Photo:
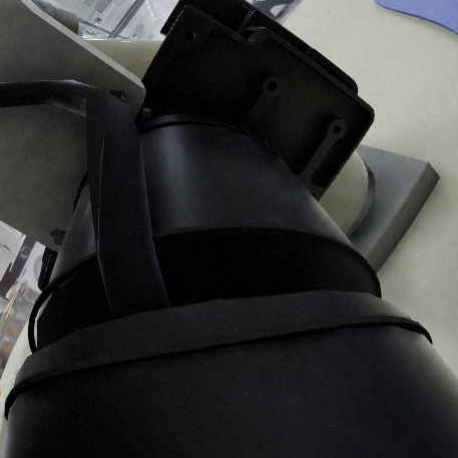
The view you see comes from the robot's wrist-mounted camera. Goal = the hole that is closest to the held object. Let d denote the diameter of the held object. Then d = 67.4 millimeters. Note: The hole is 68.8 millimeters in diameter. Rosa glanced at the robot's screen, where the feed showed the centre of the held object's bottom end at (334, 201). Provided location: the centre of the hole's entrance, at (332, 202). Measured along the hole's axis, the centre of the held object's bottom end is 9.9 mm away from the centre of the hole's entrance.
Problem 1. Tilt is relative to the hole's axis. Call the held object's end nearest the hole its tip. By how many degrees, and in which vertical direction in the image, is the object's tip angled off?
9° up
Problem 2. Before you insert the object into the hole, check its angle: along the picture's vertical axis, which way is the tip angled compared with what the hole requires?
Up
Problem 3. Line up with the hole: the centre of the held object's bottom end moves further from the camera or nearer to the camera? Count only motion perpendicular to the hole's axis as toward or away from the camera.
further
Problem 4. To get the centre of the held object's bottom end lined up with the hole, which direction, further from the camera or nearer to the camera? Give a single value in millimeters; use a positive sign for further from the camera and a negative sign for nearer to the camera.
13.3
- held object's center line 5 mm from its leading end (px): (328, 198)
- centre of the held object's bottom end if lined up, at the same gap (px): (323, 195)
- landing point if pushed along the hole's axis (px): (343, 208)
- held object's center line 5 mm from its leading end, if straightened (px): (329, 197)
